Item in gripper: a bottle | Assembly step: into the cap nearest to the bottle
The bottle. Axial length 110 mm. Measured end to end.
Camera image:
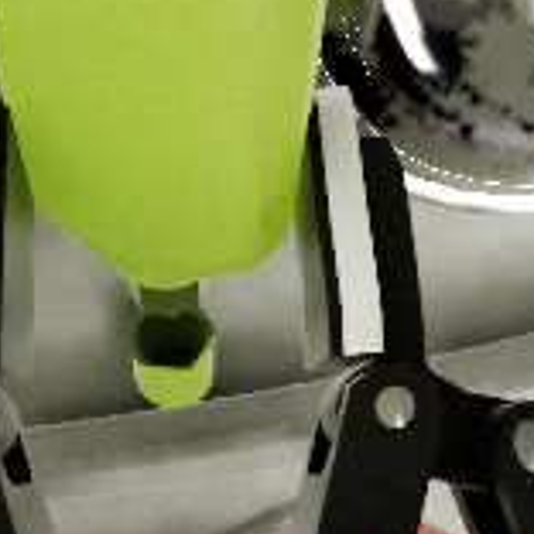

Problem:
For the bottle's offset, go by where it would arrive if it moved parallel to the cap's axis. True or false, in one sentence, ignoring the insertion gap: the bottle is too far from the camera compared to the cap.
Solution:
False, it is not too far from the camera.
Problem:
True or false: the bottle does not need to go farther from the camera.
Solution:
False
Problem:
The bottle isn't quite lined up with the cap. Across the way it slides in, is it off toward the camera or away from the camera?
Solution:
toward
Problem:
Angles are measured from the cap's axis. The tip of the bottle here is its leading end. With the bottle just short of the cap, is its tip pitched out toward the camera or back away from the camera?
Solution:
Back away from the camera
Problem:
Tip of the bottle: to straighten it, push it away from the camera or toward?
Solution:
Toward
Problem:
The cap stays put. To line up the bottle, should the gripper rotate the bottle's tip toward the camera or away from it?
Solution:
Rotate the tip 6° toward the camera.
